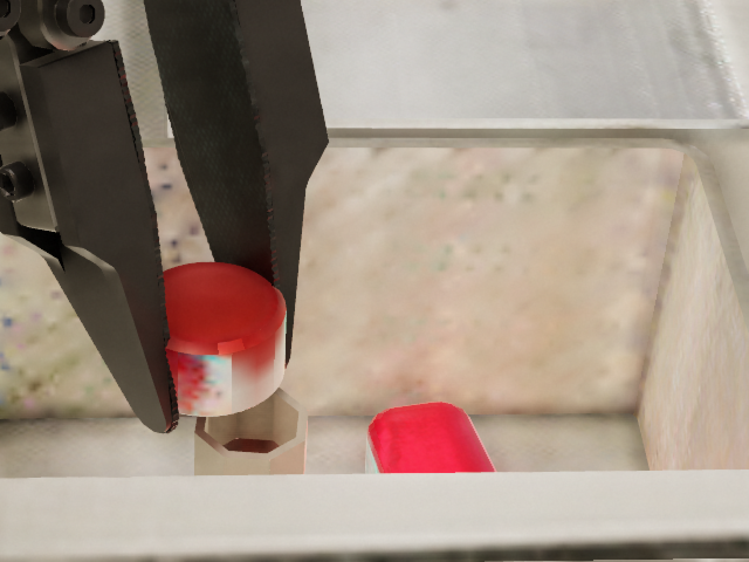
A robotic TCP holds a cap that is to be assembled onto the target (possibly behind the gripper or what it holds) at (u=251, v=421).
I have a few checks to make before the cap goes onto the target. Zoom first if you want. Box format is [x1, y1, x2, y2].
[0, 172, 390, 562]
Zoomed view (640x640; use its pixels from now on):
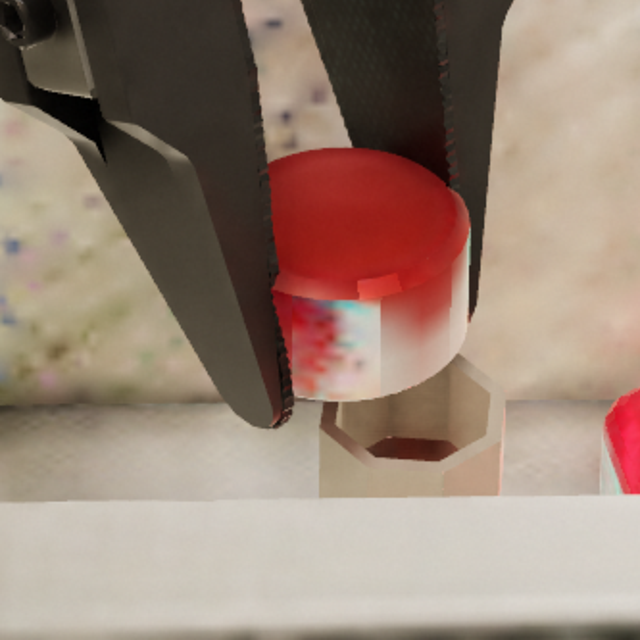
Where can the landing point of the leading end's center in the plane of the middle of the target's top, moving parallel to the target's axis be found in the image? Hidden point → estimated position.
[340, 396]
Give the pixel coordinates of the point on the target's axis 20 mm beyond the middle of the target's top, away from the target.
[417, 240]
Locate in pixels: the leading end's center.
[341, 327]
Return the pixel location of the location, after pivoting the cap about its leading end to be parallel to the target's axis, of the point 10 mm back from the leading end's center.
[342, 242]
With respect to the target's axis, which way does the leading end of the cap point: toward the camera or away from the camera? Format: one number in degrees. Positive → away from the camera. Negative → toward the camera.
-3.2
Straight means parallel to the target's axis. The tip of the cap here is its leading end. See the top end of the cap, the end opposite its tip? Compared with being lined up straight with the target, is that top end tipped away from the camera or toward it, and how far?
Away from the camera, 3.2 degrees.
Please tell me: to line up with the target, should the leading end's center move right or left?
Right
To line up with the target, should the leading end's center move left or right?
Right
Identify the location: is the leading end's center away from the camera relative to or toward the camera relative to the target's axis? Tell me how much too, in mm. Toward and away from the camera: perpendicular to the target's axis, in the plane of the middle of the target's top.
Away, 1.6 mm
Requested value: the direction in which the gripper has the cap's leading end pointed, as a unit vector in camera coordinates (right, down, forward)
[-0.03, 0.82, 0.57]
